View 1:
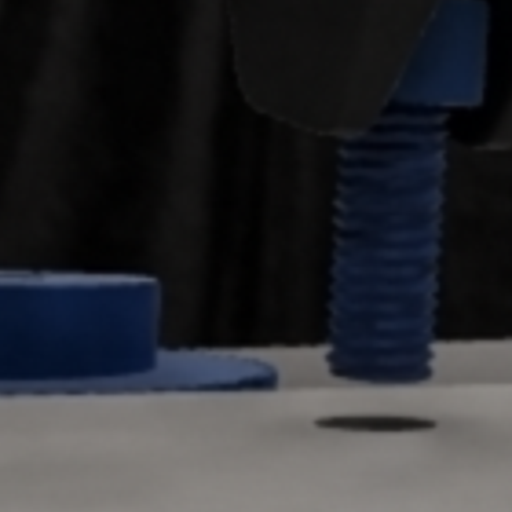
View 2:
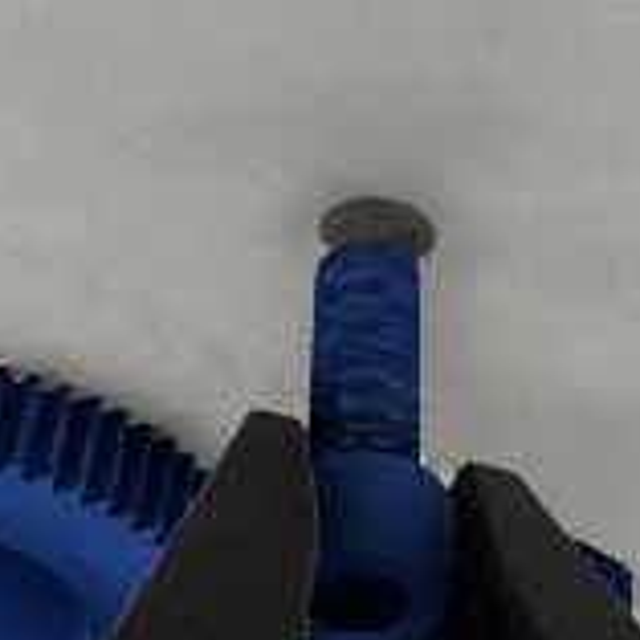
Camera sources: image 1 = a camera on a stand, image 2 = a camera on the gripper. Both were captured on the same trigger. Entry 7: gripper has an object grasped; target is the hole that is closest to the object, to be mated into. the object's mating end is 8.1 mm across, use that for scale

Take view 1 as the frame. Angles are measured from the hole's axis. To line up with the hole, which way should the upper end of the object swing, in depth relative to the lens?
Away from the lens

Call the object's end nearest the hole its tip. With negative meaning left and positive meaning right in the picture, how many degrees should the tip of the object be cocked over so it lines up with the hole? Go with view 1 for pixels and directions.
2.3°

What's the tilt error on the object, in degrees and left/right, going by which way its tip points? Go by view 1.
2.3° left

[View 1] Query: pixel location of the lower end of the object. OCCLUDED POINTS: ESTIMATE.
(378, 371)

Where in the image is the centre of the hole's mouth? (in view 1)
(376, 422)

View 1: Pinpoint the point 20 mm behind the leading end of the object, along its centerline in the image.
(397, 103)

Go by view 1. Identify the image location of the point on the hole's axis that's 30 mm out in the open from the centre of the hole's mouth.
(388, 19)

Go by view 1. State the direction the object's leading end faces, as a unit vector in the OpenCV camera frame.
[-0.07, 1.00, -0.02]

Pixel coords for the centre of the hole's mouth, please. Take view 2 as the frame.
(377, 234)

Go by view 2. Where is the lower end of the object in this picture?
(367, 273)

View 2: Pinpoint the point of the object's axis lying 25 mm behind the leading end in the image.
(359, 562)

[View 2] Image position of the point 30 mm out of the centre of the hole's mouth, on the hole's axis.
(339, 595)

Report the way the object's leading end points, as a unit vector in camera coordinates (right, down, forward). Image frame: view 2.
[-0.02, -0.61, 0.79]

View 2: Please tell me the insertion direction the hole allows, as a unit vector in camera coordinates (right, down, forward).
[0.06, -0.67, 0.74]

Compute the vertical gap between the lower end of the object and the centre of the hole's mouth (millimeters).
3.6 mm

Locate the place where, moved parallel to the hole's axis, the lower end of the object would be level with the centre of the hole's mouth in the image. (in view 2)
(372, 235)

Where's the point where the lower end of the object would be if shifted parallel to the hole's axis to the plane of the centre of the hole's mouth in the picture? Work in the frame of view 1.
(376, 421)
